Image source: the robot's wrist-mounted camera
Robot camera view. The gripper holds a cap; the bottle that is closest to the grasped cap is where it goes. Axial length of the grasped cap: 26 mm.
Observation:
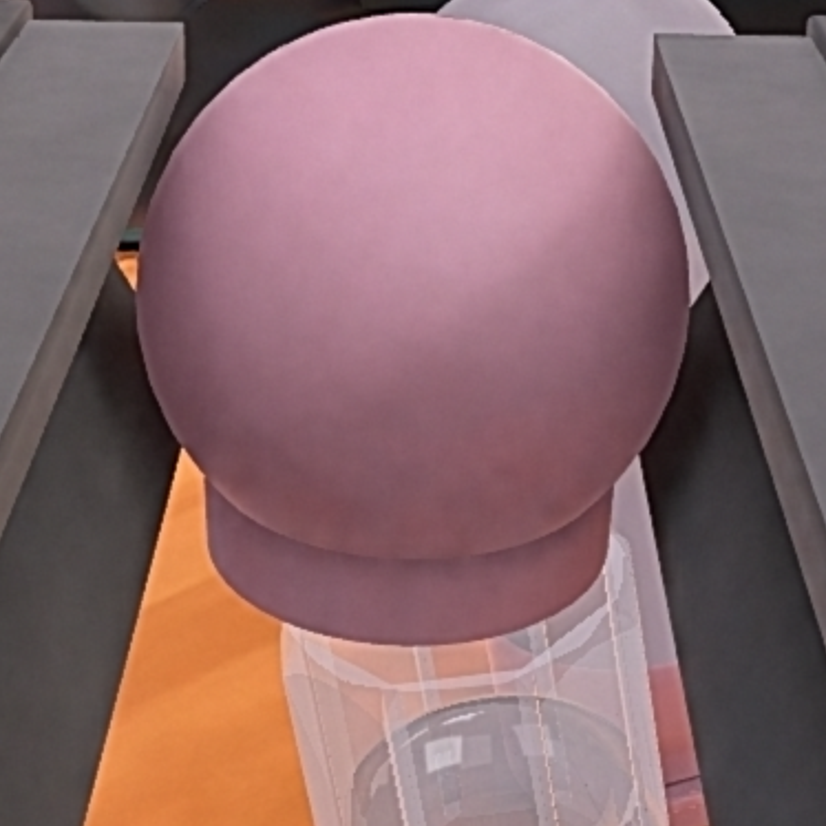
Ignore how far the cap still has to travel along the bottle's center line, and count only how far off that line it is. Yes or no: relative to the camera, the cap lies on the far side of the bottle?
No
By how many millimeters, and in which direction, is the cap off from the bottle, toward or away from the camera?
2 mm toward the camera
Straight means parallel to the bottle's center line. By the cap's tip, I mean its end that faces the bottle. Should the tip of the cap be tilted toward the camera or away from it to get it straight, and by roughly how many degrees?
Away from the camera, 2.4°
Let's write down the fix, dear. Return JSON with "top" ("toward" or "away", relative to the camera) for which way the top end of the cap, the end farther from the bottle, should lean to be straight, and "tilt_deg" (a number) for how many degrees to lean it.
{"top": "toward", "tilt_deg": 2.4}
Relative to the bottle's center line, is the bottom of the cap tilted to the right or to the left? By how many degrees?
10.2° left
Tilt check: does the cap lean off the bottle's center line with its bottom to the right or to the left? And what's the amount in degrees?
10.2° left
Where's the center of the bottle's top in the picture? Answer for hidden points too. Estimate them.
(454, 583)
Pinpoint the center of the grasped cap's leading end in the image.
(407, 536)
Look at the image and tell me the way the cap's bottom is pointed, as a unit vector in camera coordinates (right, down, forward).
[-0.02, 0.94, 0.34]
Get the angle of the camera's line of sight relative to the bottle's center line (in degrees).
54.9
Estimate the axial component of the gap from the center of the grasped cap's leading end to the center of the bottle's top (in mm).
5
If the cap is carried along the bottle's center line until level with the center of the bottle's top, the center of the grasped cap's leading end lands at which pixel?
(422, 618)
